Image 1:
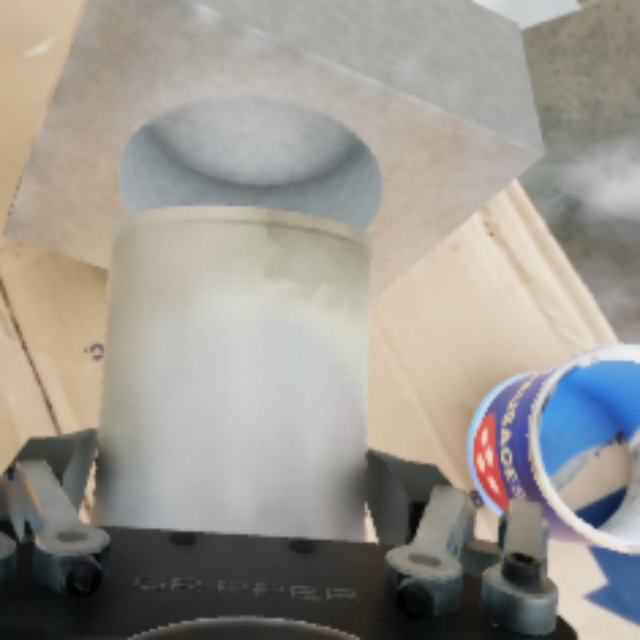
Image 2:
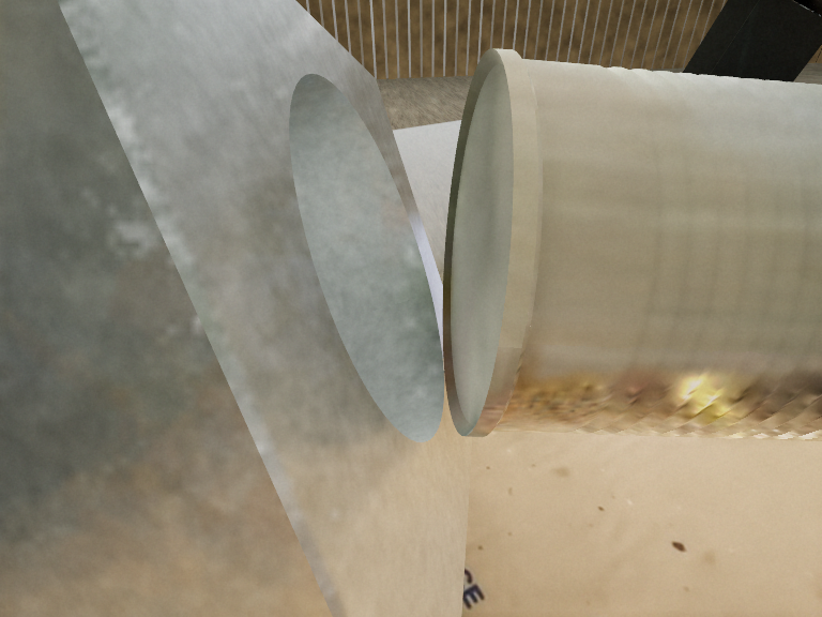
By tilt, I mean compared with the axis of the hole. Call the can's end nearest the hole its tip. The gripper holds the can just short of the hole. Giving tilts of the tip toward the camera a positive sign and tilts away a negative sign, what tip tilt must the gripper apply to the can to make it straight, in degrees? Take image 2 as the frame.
-14°
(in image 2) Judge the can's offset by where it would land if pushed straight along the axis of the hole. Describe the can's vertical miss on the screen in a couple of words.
Too far down
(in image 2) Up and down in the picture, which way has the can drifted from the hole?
Down
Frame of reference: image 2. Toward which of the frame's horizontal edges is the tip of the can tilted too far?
Toward the top edge
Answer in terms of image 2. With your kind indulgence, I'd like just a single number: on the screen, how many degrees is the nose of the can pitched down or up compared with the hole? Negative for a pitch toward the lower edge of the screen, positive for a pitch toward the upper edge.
+21°
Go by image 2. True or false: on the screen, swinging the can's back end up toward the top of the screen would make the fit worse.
False
